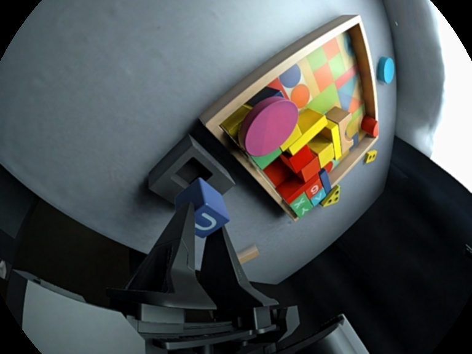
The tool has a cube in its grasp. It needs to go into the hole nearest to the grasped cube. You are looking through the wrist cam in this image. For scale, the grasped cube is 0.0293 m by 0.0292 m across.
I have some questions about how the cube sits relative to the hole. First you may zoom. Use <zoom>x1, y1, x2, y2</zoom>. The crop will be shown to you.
<zoom>130, 110, 260, 240</zoom>
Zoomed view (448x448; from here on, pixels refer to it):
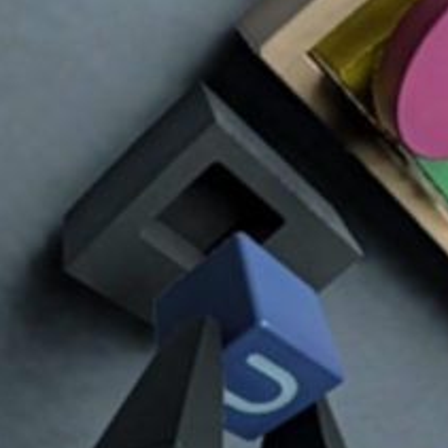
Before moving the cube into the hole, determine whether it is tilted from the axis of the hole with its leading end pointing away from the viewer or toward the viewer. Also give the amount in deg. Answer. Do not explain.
Toward, 1 deg
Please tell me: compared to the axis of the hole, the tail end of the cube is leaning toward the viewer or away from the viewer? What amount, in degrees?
Away, 1 deg
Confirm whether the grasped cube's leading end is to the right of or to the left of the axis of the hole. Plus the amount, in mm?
Left, 0.8 mm
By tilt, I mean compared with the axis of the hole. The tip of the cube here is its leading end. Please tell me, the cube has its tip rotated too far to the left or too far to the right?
Too far to the right.
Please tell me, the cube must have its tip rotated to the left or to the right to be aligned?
To the left.
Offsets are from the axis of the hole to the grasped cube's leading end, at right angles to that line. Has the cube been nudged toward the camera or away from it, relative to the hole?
Away from it
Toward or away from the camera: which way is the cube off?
Away from the camera
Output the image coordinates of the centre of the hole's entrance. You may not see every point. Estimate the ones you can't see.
[214, 227]
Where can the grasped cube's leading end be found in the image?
[234, 296]
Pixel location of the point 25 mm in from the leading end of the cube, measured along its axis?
[252, 375]
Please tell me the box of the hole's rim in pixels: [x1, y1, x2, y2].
[137, 158, 288, 287]
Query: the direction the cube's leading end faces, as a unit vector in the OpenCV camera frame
[-0.30, -0.60, 0.74]
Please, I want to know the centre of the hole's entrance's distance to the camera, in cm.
17.1 cm
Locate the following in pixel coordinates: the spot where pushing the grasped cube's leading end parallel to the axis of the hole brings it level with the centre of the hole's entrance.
[213, 234]
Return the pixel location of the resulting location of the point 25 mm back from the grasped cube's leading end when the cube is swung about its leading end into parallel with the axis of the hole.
[261, 370]
